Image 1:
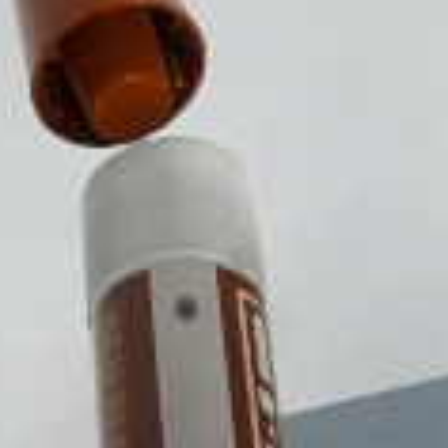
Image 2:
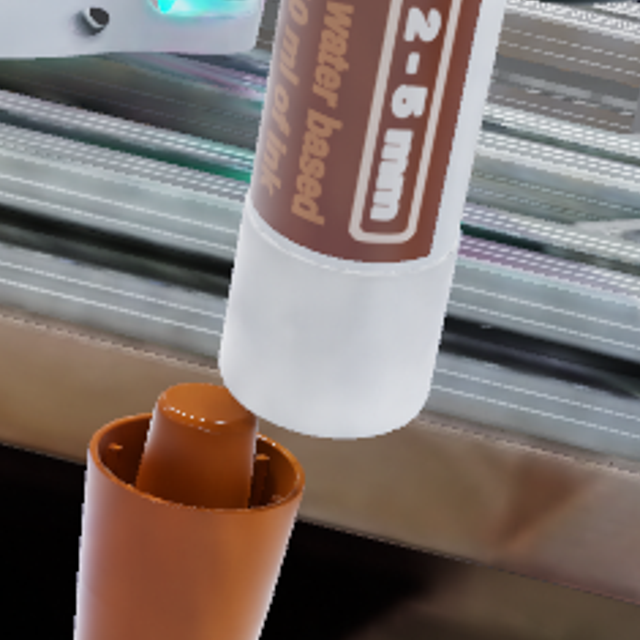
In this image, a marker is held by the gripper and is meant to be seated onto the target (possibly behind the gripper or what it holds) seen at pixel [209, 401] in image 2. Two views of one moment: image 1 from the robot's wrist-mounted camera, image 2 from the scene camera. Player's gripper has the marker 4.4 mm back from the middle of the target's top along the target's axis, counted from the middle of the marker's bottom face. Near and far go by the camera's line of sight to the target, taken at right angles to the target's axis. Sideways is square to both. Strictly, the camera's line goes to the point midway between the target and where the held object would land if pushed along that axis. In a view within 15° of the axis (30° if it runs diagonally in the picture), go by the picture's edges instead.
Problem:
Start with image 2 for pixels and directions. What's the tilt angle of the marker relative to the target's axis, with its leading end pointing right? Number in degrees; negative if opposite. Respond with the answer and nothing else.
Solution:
1
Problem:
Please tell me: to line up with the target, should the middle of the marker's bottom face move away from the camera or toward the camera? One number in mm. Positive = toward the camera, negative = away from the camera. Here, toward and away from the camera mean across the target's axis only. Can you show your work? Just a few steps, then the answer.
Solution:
Image 2: leading end at (323, 376), target at (209, 401)
Image 1: leading end at (166, 199), target at (132, 111)
Let g be the gap along the axis, d the offset away from image 2's camera, and s the offset to the right in image 2
s ≈ 9.1 mm
In image 2 it looks 3.7 mm out along the axis: 0.91 g + 0.41 d - 0.01 s = 3.7
In image 1 it looks 0.0 mm across the axis (right is positive): 1.0 d + 0.05 s = 0.0
Solving: g = 4.4 mm, d = -0.5 mm
Answer: -0.5
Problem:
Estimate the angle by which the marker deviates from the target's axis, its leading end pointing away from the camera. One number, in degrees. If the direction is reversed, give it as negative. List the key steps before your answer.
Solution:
If it were straight, the marker would be seen about 67° from end-on
It's seen about 56° from end-on
Its rear end leans 67 - 56 = 11° toward the camera, so its leading end points away from the camera
Answer: 11
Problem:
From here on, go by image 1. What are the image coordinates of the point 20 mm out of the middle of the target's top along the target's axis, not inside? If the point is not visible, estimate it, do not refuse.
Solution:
(182, 242)
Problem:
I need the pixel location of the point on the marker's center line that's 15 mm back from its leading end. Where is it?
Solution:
(176, 306)
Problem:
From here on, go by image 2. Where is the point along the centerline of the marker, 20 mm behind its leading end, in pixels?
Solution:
(361, 174)
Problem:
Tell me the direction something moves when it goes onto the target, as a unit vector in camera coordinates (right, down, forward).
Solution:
[-0.20, 0.93, 0.32]
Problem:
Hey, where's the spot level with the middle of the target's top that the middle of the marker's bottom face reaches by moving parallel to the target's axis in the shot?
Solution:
(314, 423)
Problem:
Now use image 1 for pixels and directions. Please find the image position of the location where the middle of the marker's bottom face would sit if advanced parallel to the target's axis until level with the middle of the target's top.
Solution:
(156, 171)
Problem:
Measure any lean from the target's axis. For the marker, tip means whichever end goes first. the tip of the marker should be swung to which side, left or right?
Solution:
left
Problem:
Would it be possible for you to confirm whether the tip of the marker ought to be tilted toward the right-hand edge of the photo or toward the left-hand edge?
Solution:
It ought to be tilted toward the left-hand edge.
